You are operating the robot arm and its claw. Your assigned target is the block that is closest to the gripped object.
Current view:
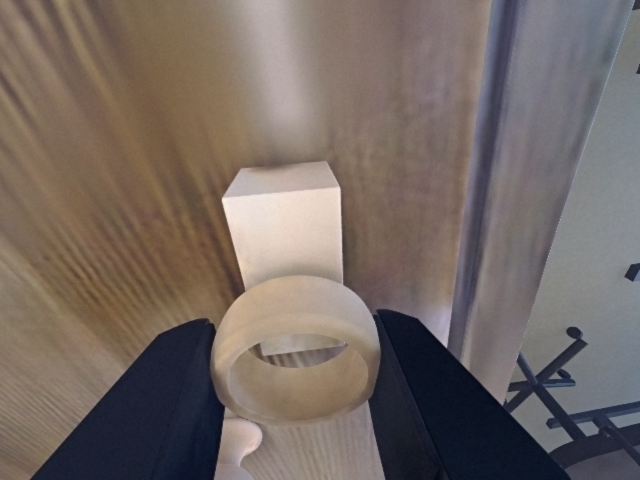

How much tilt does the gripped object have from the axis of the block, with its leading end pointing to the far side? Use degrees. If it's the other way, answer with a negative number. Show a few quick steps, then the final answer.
Leading end at [298, 331]
10 mm back along its center line: [299, 362]
If it were straight, that would be at [299, 362]
The difference has a component of 0.0 px to the near side
At about 2.57 px/mm, that's 0.0 / 2.57 = 0.0 mm
Its tail end leans asin(0.0 / 10) = 0° that way
Answer: 0

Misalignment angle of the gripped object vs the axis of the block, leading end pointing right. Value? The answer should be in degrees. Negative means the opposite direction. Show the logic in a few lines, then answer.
Leading end at [298, 331]
10 mm back along its center line: [299, 362]
If it were straight, that would be at [299, 362]
The difference has a component of 0.7 px left
At about 4.0 px/mm, that's 0.7 / 4.0 = 0.2 mm
Its tail end leans asin(0.2 / 10) = 1° that way, so its leading end points right
Answer: +1

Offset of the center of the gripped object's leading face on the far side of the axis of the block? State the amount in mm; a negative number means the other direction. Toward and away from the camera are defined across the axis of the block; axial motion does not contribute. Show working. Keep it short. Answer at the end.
Leading end at [298, 331], block at [295, 286]
Gap along the axis ≈ 9.8 mm
Pushed straight on, it lands at [297, 306]
Its miss has a component of 19.9 px to the far side
Scale that way ≈ 2.48 px/mm
Offset = 19.9 / 2.48 = 8.0 mm
Answer: +8.0
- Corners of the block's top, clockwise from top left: [220, 197], [343, 187], [345, 346], [261, 357]
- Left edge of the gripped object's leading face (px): [224, 334]
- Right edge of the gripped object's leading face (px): [369, 327]
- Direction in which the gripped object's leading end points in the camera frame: [-0.08, -0.49, 0.87]
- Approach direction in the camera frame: [-0.10, -0.49, 0.87]
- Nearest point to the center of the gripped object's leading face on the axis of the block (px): [295, 310]
